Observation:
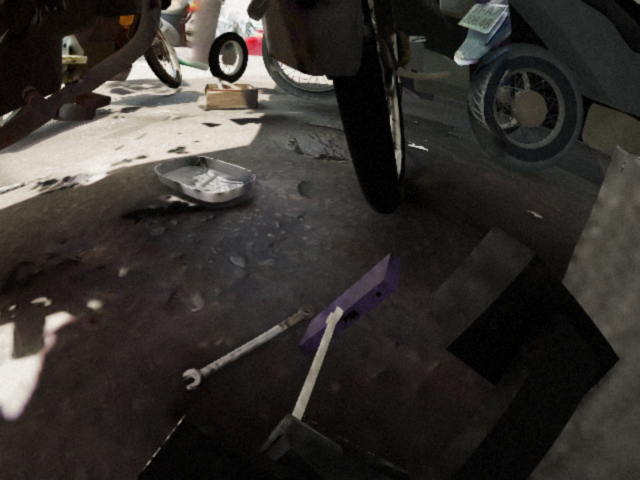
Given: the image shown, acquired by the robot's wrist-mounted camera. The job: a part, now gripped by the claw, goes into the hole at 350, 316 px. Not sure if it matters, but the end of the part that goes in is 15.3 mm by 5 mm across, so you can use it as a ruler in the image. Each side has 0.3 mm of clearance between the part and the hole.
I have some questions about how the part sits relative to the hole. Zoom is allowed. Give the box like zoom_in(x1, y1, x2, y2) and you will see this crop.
zoom_in(260, 240, 380, 360)
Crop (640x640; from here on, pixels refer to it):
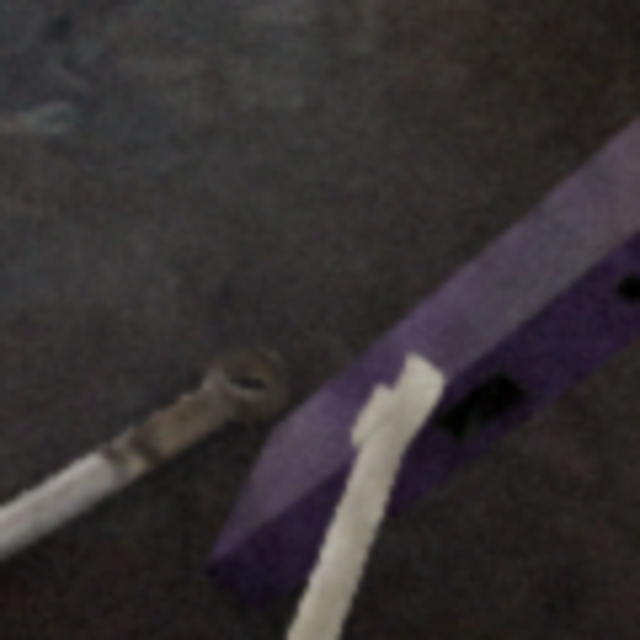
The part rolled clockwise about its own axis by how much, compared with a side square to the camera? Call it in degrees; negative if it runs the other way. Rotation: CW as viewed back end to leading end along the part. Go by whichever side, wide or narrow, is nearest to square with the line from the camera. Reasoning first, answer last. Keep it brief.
Across its leading end, its midline runs from (394, 367) to (422, 387)
Square to the camera, that would run from (392, 372) to (425, 383)
So it's rolled about 20° clockwise
Final answer: 20
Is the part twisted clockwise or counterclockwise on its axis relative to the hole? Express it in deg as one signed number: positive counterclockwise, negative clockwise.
4
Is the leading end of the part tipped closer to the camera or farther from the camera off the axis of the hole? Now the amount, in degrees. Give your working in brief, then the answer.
If it were straight, the part would be seen about 44° from end-on
It's seen about 37° from end-on
Its back end leans 44 - 37 = 7° closer to the camera, so its leading end points farther from the camera
Final answer: 7° farther
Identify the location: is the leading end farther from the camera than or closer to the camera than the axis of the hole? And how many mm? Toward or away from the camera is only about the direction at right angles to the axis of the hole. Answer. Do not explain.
10.5 mm closer
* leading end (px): (408, 377)
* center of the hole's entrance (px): (480, 407)
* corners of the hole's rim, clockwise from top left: (434, 421), (498, 371), (527, 393), (462, 442)
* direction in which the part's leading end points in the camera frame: [0.25, -0.38, 0.89]
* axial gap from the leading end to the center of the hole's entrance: 10.4 mm
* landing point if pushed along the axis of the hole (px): (427, 332)
